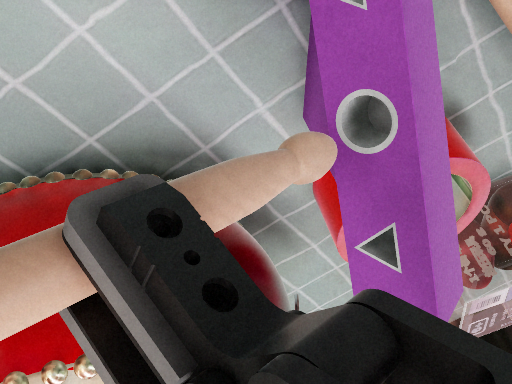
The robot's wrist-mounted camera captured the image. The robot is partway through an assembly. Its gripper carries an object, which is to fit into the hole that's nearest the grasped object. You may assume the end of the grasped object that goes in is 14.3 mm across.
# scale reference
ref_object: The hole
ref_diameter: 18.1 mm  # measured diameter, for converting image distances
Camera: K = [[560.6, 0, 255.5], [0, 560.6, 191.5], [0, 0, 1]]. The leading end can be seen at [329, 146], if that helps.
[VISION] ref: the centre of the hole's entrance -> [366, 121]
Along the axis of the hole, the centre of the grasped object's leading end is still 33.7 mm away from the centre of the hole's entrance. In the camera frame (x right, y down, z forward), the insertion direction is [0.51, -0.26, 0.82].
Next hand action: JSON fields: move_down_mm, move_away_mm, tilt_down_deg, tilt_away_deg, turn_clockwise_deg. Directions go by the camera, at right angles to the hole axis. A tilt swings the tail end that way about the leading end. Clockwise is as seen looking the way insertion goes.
{"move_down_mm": -2.3, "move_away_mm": 0.0, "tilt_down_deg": 1, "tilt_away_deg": -14, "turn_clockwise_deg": 0}
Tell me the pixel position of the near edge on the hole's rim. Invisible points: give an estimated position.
[389, 111]
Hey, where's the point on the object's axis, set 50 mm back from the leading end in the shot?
[201, 203]
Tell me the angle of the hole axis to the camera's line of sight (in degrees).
22°
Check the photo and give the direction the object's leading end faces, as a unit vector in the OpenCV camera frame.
[0.68, -0.32, 0.66]
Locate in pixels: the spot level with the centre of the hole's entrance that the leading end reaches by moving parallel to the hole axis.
[368, 128]
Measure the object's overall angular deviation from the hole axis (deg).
14°
